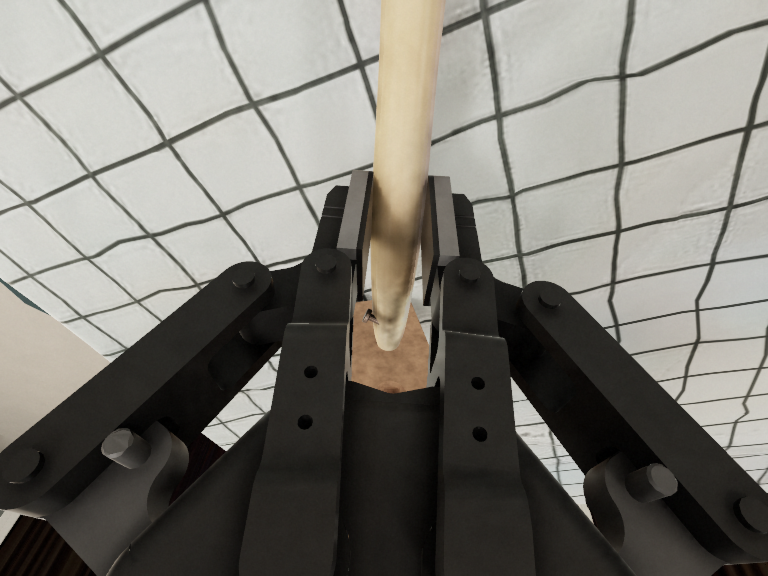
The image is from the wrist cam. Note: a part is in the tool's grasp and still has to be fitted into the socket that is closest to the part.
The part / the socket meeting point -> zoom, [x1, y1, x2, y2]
[270, 210, 500, 440]
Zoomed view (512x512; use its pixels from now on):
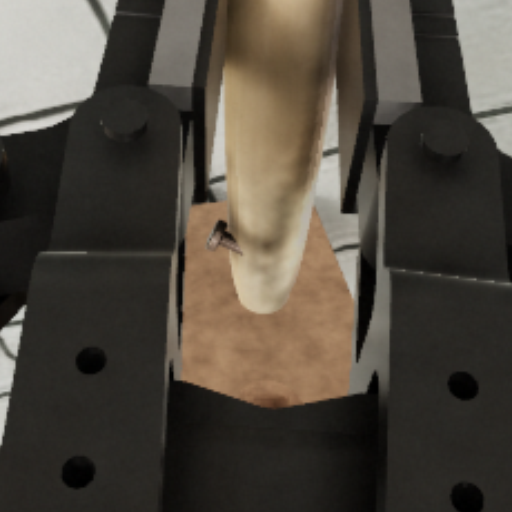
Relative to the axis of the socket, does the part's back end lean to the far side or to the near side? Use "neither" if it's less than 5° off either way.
neither
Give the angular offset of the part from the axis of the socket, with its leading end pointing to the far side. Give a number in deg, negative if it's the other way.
-4
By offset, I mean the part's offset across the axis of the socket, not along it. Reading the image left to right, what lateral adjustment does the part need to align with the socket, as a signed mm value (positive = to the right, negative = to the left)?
+3.3 mm
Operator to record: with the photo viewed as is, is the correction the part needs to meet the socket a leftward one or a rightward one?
Rightward
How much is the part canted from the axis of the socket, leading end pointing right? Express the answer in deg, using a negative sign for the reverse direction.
1
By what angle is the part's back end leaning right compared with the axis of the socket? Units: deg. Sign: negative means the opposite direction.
-1
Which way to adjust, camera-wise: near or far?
Near.
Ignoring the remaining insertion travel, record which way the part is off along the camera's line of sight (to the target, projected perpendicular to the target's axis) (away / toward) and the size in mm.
Away, 8.4 mm
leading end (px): [262, 294]
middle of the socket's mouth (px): [266, 413]
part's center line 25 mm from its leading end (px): [269, 201]
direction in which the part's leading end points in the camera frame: [-0.04, 0.77, 0.64]
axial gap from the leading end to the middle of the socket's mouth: 30.3 mm
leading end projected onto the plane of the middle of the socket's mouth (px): [254, 378]
